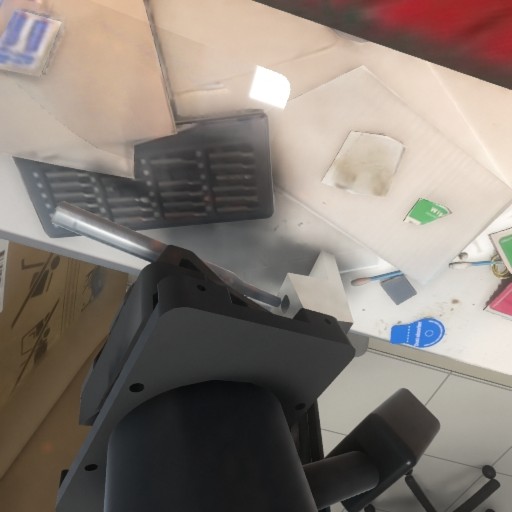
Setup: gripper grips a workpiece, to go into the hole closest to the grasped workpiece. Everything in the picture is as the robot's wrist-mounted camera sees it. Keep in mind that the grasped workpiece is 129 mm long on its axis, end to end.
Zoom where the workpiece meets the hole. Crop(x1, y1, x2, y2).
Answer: crop(230, 250, 330, 350)
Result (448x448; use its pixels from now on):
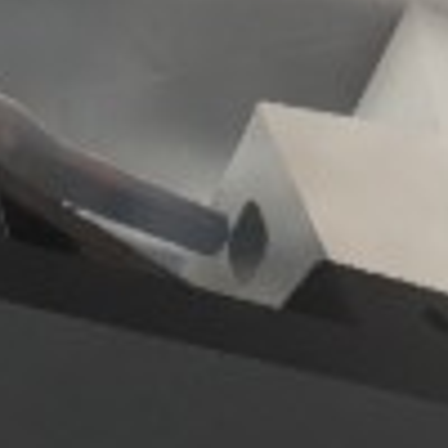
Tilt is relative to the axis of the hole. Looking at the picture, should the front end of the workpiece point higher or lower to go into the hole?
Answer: higher
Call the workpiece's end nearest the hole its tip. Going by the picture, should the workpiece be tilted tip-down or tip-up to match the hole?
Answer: tip-up
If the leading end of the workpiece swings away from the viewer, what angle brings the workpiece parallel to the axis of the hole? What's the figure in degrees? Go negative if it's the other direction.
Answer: +1
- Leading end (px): [222, 238]
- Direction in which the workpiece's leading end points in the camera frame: [0.87, 0.39, 0.31]
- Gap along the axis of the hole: 3 mm
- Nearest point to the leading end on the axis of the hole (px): [227, 240]
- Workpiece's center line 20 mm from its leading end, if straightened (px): [82, 217]
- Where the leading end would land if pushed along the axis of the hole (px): [242, 241]
